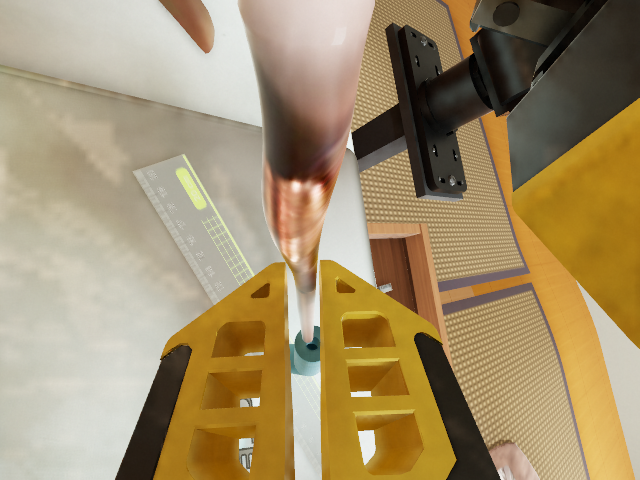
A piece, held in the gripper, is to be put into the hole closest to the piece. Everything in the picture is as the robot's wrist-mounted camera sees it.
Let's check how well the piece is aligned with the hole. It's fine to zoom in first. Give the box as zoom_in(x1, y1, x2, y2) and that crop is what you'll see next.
zoom_in(250, 290, 350, 390)
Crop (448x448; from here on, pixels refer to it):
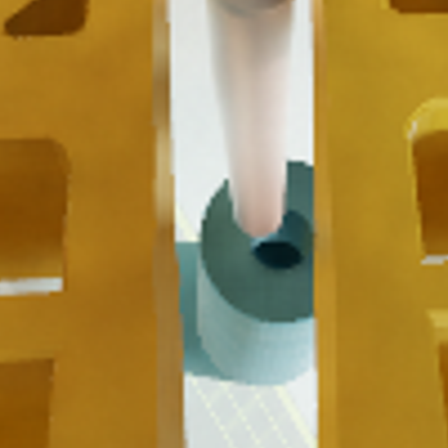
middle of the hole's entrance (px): [281, 238]
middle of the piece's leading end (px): [258, 218]
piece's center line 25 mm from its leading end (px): [266, 146]
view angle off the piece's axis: 14.0 degrees
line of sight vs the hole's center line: 13.8 degrees
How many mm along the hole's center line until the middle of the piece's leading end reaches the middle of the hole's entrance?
Unclear from nearly end-on: roughly 0 to 3 mm. A look from the side would settle it.
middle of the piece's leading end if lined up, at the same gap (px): [281, 236]
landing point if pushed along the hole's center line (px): [257, 220]
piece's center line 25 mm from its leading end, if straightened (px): [269, 145]
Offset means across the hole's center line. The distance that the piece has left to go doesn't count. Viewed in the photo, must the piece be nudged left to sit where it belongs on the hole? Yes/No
No
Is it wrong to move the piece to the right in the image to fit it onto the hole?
No
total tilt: 0.7 degrees
